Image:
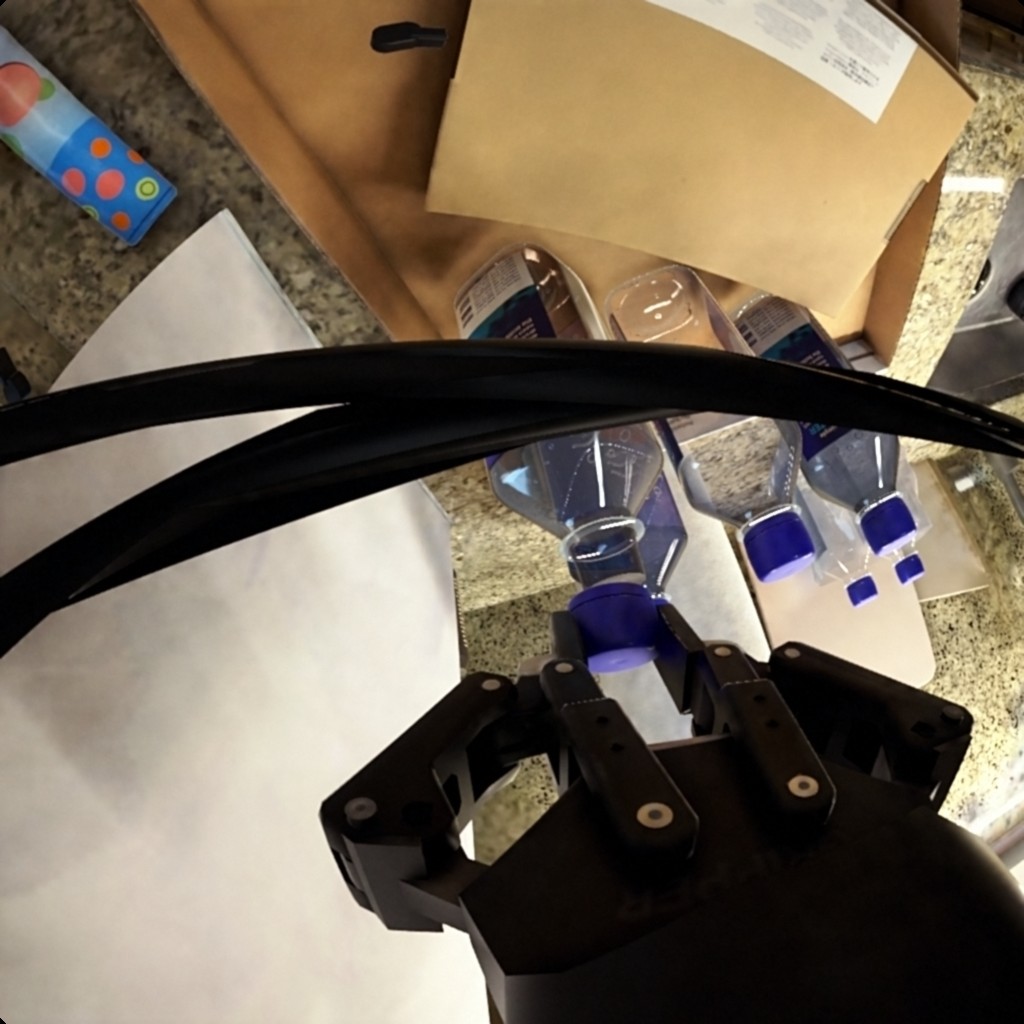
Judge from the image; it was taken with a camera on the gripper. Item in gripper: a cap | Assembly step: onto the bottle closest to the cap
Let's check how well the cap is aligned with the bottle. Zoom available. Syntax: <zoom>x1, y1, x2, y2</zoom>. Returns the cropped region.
<zoom>530, 550, 680, 700</zoom>
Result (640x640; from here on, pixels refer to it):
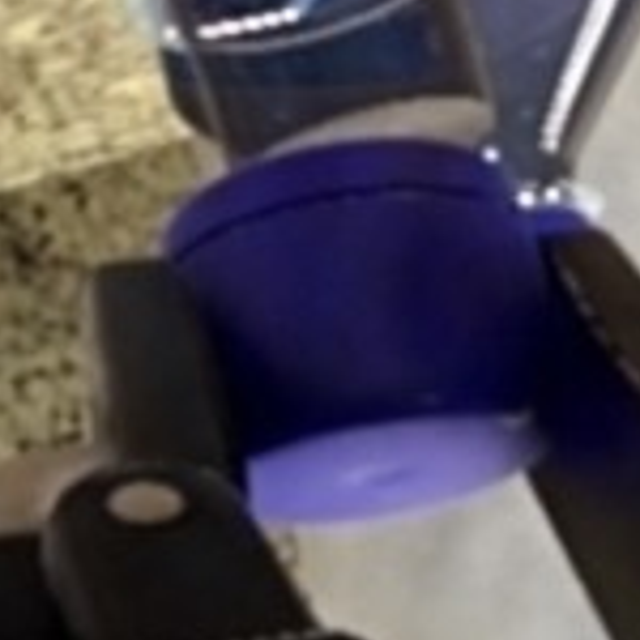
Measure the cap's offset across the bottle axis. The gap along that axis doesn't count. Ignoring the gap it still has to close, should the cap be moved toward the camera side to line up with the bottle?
No
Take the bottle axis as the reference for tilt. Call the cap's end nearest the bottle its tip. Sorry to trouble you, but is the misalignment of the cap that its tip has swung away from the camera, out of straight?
Yes
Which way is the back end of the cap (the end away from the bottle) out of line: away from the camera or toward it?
Toward it
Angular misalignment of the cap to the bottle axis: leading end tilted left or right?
right
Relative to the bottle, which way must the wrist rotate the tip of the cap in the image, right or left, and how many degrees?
Left, 6 degrees
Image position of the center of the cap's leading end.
[338, 216]
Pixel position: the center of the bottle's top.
[365, 157]
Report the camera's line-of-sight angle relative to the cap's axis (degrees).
67°
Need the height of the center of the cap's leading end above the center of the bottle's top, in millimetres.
6.0 mm
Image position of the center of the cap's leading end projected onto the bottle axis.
[384, 224]
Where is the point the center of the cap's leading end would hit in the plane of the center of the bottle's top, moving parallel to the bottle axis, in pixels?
[318, 147]
